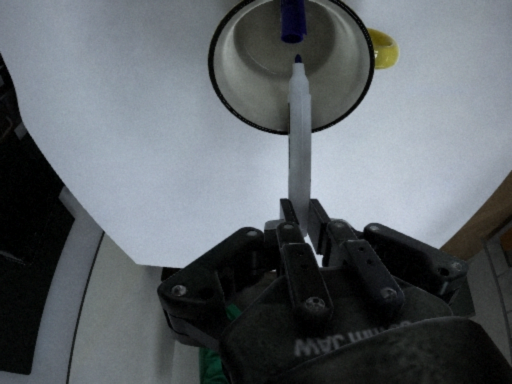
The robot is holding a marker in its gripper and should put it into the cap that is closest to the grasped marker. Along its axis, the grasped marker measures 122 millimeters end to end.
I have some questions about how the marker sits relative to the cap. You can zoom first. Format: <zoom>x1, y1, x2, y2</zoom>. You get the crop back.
<zoom>240, 10, 340, 110</zoom>
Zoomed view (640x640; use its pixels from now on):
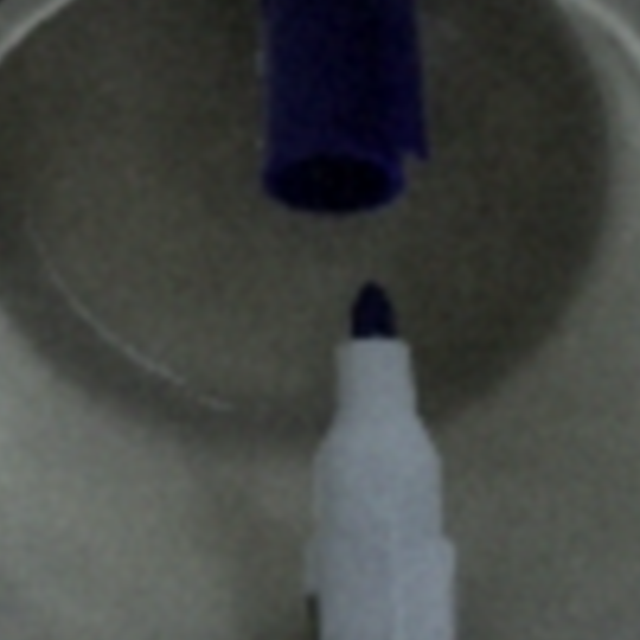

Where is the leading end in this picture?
(371, 282)

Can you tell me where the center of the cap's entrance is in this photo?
(332, 184)

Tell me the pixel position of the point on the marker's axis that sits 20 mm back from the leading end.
(377, 464)

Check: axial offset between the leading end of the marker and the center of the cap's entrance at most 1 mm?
No

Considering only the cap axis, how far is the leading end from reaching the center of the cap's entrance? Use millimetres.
16 mm

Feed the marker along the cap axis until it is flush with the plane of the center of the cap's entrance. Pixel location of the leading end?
(367, 157)

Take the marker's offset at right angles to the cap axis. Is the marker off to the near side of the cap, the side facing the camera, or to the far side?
near

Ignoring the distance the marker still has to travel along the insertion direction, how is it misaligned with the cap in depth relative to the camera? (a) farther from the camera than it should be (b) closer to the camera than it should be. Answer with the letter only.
b

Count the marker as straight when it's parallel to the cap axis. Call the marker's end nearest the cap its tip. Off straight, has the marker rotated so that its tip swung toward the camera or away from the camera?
Toward the camera

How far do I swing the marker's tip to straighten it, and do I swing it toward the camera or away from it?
7°, away from the camera

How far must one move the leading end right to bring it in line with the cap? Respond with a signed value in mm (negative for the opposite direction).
-4

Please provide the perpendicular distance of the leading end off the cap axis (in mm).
7 mm
